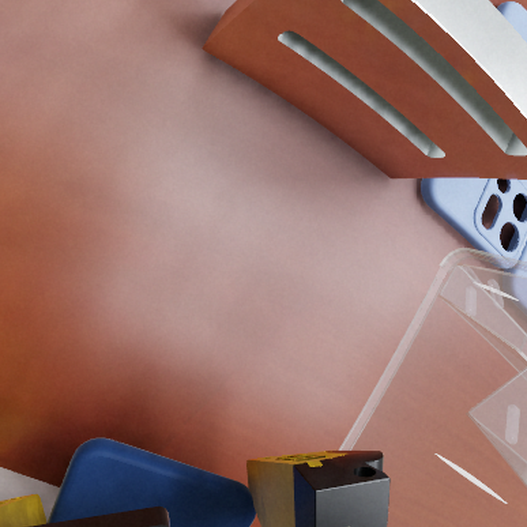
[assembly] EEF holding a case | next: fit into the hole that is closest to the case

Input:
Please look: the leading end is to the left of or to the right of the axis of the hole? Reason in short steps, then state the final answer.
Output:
Leading end at (179, 465), hole at (368, 95)
Gap along the axis ≈ 152.1 mm
Pushed straight in, it lands at (372, 101)
Its miss has a component of 5.9 px right
Scale that way ≈ 2.88 px/mm
Offset = 5.9 / 2.88 = 2.0 mm
Final answer: right

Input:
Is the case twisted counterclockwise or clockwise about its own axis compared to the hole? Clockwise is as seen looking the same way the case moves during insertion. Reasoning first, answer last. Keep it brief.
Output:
Across its leading end, its midline runs from (98, 439) to (252, 489)
Matched to the hole, that would run from (98, 442) to (251, 486)
So it's rolled about 4° counterclockwise
Final answer: counterclockwise

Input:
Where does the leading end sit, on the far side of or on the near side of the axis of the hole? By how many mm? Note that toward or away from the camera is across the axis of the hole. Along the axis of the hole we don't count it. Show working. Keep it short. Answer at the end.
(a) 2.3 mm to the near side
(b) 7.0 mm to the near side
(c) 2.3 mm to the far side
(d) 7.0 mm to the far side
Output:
Leading end at (179, 465), hole at (368, 95)
Gap along the axis ≈ 152.1 mm
Pushed straight in, it lands at (372, 101)
Its miss has a component of 2.8 px to the far side
Scale that way ≈ 1.23 px/mm
Offset = 2.8 / 1.23 = 2.3 mm
Final answer: c

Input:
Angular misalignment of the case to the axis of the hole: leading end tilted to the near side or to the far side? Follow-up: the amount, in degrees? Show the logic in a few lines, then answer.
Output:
If it were straight, the case would be seen about 106° from end-on
It's seen about 116° from end-on
Its rear end leans 116 - 106 = 10° to the far side, so its leading end points to the near side
Final answer: 10° to the near side
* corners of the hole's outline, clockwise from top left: (275, 38), (289, 28), (448, 157), (429, 158)
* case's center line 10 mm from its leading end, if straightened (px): (166, 488)
